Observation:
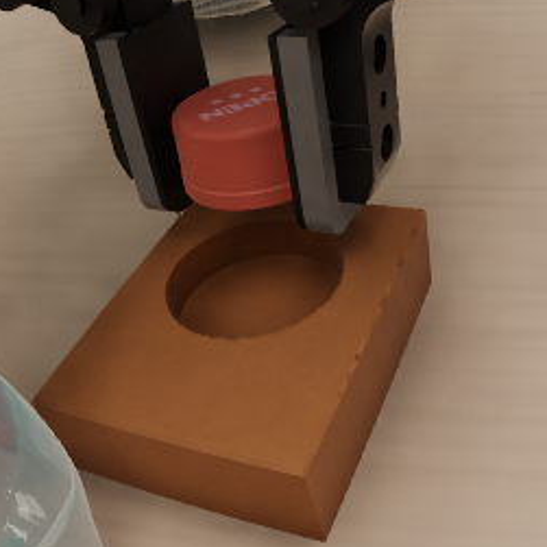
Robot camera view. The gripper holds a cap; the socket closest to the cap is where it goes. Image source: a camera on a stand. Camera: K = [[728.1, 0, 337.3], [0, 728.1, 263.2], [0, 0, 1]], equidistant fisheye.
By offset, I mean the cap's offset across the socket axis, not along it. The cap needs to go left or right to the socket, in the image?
Left
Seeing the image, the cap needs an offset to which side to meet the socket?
The left
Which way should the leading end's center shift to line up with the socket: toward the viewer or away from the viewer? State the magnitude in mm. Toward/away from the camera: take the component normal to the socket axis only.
Toward, 12 mm
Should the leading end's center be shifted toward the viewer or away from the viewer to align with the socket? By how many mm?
Toward, 12 mm
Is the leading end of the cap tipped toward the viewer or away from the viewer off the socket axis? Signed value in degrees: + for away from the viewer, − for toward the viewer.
-3
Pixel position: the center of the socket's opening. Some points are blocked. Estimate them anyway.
[253, 274]
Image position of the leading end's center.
[258, 171]
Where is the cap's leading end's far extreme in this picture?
[249, 141]
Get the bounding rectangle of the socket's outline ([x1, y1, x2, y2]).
[165, 220, 343, 339]
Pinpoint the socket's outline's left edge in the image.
[165, 297]
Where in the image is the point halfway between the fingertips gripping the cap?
[253, 167]
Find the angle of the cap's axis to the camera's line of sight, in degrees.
63 degrees
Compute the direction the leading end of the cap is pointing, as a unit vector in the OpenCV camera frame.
[0.11, 0.81, 0.57]
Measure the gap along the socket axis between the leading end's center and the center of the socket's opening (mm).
14 mm
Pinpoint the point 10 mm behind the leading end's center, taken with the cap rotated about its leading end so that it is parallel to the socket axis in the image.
[247, 126]
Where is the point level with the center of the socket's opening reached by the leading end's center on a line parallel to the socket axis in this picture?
[272, 231]
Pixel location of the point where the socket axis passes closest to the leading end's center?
[236, 211]
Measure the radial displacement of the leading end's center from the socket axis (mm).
13 mm
